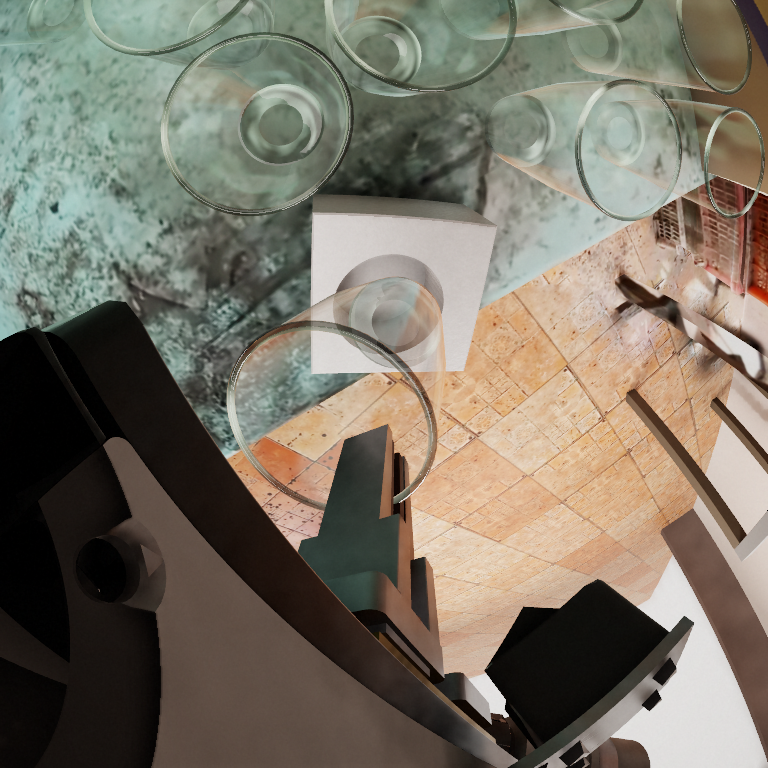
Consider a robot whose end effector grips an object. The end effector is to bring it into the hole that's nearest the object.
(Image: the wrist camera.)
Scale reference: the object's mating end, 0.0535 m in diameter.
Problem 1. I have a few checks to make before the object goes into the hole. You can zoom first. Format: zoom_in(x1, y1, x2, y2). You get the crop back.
zoom_in(250, 160, 620, 530)
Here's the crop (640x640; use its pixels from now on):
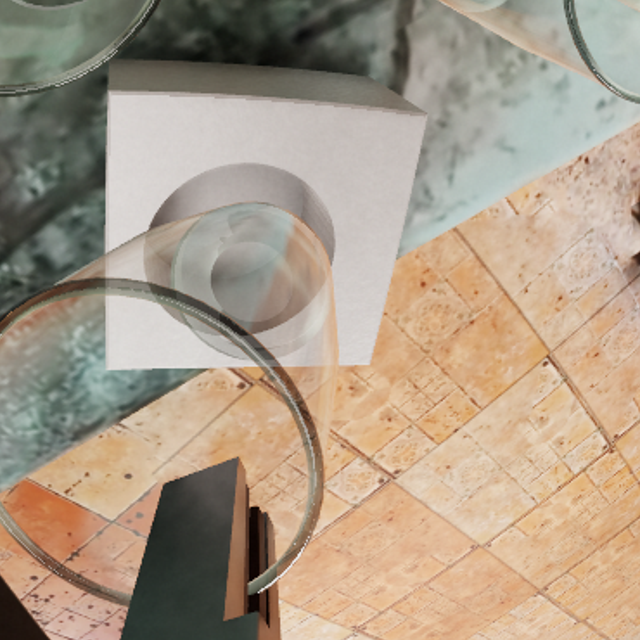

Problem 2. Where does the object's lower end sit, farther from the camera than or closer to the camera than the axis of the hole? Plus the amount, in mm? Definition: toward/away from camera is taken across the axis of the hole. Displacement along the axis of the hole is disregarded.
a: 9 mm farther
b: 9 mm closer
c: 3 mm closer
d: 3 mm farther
d

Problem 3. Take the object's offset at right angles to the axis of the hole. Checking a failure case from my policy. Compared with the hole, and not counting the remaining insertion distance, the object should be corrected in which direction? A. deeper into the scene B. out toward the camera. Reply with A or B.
B

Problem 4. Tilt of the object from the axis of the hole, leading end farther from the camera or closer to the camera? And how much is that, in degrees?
Farther, 20°

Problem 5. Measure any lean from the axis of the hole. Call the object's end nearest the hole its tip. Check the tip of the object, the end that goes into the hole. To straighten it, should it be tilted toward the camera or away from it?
Toward the camera

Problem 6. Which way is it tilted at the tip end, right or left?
right

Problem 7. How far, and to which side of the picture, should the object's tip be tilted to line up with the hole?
16° to the left

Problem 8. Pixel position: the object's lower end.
(255, 277)

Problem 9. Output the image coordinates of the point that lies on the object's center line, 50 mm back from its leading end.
(213, 336)

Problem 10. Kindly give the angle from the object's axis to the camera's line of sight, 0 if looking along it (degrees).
19°

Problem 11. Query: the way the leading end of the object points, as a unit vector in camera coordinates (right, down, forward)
[0.22, -0.42, 0.88]

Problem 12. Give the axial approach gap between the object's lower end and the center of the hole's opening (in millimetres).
11 mm

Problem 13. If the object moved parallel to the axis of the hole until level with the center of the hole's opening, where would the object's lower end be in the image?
(248, 260)

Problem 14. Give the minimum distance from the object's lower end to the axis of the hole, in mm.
3 mm
